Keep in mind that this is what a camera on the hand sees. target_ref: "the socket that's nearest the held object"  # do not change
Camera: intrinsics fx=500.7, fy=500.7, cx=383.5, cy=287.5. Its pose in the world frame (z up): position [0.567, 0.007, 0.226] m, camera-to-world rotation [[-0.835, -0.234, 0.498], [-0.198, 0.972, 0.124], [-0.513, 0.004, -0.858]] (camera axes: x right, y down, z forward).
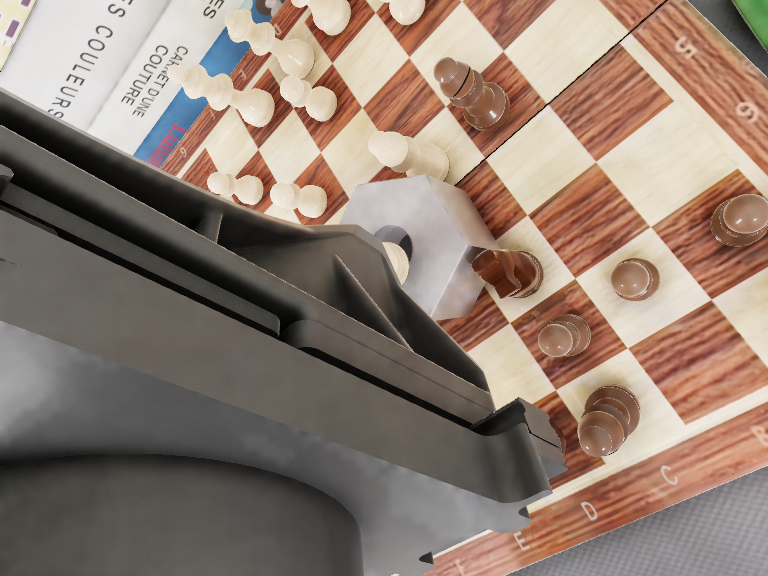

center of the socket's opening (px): [390, 250]
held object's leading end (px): [388, 268]
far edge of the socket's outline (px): [368, 248]
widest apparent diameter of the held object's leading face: 51 px
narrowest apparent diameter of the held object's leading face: 41 px
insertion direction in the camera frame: [0.51, 0.00, 0.86]
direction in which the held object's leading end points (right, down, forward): [0.57, 0.06, 0.82]
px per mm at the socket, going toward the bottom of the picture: 2.7
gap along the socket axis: 0.0059 m
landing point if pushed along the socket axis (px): [396, 268]
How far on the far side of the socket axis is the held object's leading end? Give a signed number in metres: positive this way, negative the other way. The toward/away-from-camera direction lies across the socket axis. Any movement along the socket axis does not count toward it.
-0.0033
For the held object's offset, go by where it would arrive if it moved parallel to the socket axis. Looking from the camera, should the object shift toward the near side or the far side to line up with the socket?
Far side
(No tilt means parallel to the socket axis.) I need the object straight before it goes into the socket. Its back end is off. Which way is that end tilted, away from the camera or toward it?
Away from the camera.
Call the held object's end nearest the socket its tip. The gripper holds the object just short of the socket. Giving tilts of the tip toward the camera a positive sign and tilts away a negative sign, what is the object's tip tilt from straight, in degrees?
+4°
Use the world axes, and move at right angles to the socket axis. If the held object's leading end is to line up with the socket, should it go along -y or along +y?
-y
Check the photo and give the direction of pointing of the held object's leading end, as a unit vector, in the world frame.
[-0.08, 0.05, -1.00]
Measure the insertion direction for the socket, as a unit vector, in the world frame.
[0.00, 0.00, -1.00]
